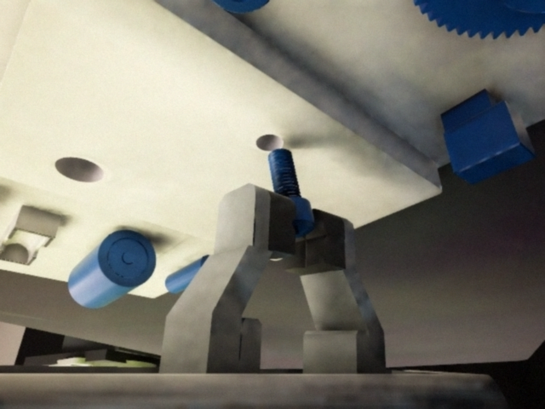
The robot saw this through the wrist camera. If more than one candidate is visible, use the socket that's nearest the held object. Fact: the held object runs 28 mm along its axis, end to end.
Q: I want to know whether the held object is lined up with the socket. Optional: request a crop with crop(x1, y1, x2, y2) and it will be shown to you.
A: crop(220, 110, 330, 220)
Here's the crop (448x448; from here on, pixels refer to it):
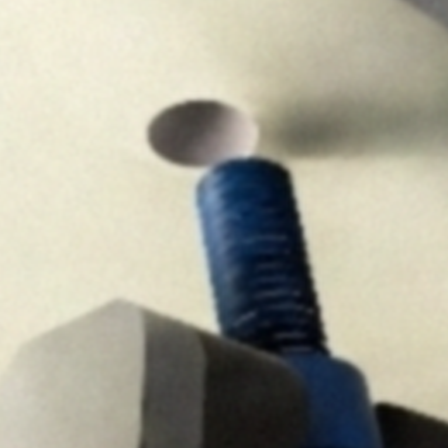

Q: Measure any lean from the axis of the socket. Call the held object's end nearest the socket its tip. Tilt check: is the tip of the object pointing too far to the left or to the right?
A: left

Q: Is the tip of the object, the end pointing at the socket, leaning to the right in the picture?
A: No

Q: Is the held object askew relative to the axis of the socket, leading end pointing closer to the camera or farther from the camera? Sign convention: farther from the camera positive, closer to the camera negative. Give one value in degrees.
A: 1

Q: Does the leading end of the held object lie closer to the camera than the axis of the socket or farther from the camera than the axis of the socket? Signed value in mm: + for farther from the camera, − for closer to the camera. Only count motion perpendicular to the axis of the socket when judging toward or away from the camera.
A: -0.4
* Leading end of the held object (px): [242, 184]
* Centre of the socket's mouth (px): [202, 136]
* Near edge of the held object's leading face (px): [243, 153]
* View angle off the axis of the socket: 52°
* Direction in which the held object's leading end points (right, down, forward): [-0.15, -0.85, 0.50]
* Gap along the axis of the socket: 5.2 mm
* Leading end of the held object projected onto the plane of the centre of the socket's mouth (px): [242, 132]
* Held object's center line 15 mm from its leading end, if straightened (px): [244, 343]
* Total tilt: 9°
